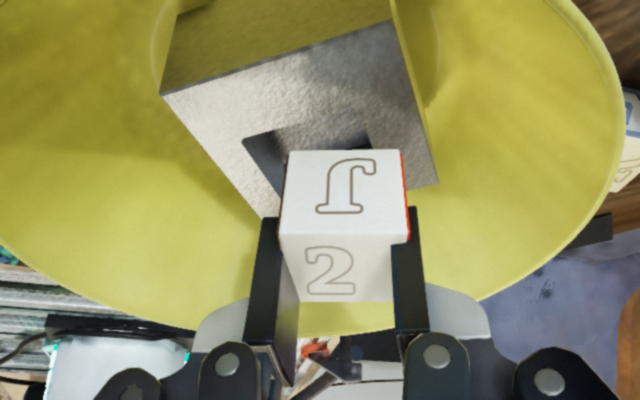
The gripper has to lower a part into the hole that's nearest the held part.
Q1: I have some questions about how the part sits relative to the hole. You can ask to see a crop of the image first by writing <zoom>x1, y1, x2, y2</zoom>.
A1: <zoom>180, 20, 510, 350</zoom>
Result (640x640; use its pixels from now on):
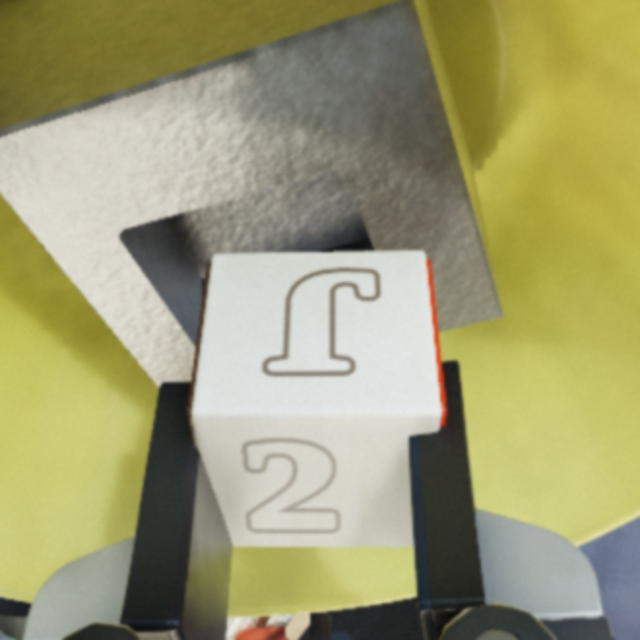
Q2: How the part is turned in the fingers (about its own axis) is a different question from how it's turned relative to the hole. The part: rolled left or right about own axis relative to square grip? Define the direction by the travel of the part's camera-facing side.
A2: right
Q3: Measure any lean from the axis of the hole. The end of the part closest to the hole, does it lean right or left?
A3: It leans right.
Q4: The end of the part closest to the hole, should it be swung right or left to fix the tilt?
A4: It should be swung left.
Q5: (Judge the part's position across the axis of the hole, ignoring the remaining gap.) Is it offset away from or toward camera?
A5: Toward
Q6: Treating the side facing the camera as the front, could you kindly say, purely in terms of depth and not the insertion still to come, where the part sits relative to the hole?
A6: In front of it
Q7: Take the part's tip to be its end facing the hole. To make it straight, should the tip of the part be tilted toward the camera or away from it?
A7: The tip should be tilted 7° toward the camera.
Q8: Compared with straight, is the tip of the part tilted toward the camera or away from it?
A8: The tip is tilted 7° away from the camera.
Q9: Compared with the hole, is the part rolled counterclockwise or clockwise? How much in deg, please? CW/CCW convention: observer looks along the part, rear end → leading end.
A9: clockwise, 16°
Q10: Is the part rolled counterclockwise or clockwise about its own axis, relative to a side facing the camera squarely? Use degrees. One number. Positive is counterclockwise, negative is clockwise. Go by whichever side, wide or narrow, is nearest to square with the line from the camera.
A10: 2
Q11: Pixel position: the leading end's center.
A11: (319, 324)
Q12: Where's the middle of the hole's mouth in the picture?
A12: (264, 273)
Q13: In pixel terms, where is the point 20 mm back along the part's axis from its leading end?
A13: (317, 427)
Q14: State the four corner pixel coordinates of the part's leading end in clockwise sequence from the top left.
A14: (205, 251), (430, 247), (420, 388), (225, 389)
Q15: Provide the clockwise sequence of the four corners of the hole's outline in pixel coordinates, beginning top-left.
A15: (112, 232), (341, 168), (400, 310), (202, 357)
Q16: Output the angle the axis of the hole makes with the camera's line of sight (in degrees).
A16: 49°
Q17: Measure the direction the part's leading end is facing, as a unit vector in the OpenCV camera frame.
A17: [0.05, -0.72, 0.69]
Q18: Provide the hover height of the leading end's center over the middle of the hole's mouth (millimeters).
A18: 15.2 mm
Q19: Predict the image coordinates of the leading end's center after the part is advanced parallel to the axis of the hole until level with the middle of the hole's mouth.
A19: (314, 249)
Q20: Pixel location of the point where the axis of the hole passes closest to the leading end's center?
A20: (266, 347)
